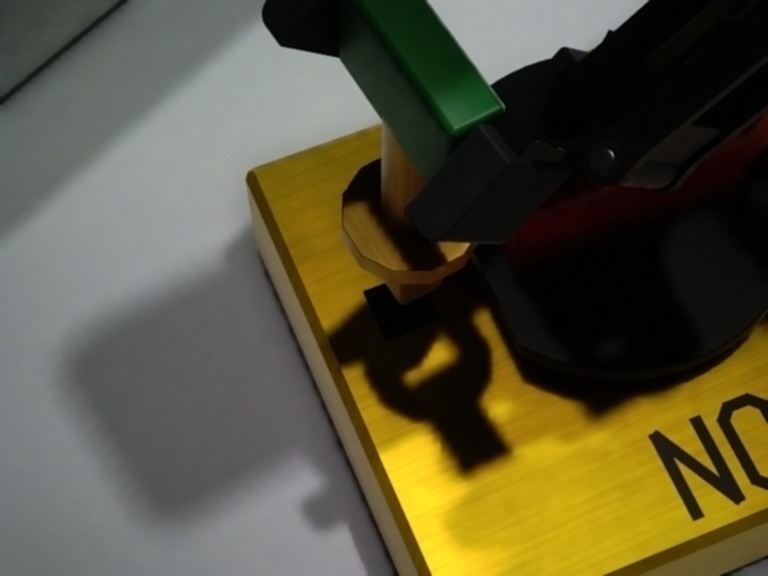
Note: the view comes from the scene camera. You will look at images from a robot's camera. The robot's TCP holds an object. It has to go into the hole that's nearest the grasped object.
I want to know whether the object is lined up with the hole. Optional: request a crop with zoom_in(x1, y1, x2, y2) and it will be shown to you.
zoom_in(300, 180, 520, 400)
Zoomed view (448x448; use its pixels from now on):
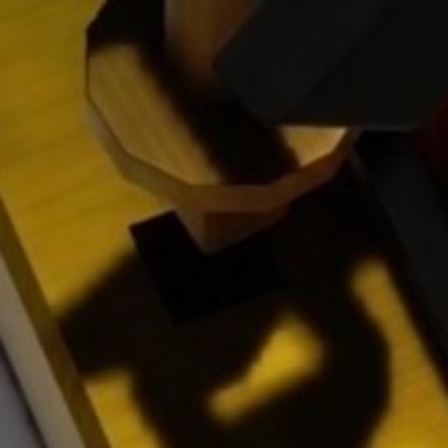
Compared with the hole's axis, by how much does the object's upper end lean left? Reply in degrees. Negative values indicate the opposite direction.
-1
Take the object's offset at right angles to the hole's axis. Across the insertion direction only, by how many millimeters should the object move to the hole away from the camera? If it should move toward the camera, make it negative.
+3.0 mm
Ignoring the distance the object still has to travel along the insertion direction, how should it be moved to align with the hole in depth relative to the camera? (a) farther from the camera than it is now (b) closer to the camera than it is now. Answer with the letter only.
a
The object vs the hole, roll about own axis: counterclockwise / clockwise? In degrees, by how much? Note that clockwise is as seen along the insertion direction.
Counterclockwise, 8°
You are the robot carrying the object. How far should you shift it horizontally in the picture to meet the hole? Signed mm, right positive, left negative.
-1.2 mm
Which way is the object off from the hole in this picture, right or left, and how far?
Right, 1.2 mm
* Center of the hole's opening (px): x=207, y=255
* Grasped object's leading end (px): x=221, y=210
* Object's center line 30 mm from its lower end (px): x=228, y=42
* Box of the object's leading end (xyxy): [161, 158, 281, 264]
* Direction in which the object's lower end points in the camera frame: [-0.01, 0.47, 0.88]
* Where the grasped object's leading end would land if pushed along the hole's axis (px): x=220, y=283
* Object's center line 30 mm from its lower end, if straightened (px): x=223, y=43
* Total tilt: 1°
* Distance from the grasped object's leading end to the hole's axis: 3.2 mm
